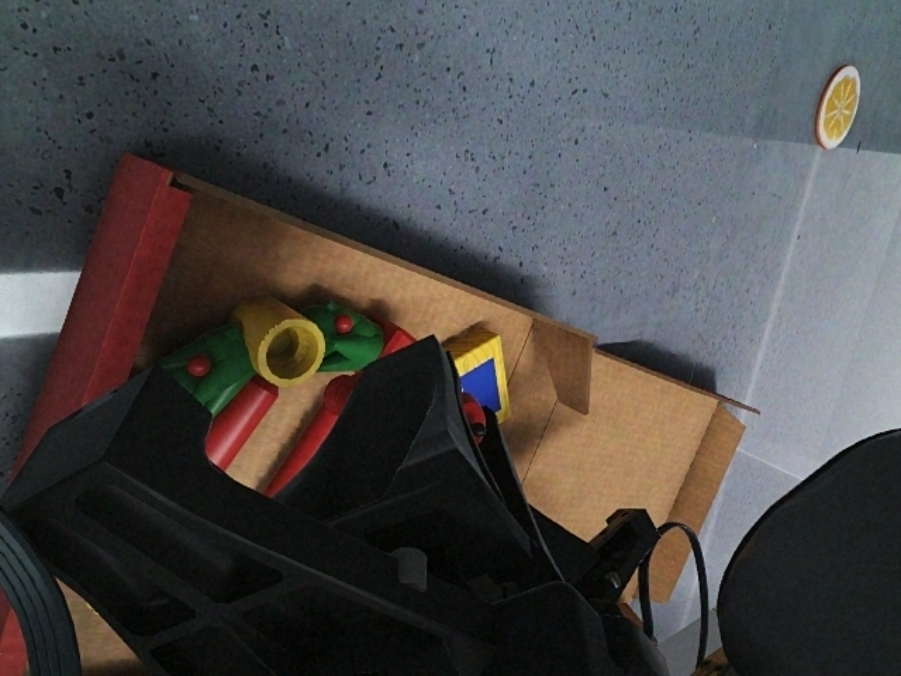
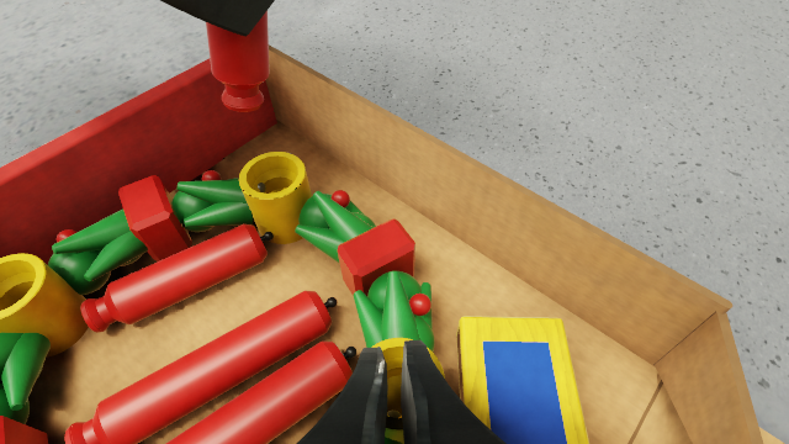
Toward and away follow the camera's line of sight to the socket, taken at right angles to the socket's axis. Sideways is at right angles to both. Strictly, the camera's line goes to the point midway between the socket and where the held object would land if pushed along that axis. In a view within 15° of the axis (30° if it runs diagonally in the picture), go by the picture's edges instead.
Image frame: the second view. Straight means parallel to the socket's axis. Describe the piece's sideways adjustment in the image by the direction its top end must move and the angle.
Left, 13°
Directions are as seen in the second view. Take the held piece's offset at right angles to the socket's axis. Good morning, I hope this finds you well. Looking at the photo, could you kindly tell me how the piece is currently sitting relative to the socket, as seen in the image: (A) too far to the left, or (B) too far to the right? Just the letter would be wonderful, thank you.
A
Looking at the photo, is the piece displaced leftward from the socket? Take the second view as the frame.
Yes
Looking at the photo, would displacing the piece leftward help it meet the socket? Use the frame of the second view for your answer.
No
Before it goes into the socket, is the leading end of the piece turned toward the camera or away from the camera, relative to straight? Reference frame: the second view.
toward
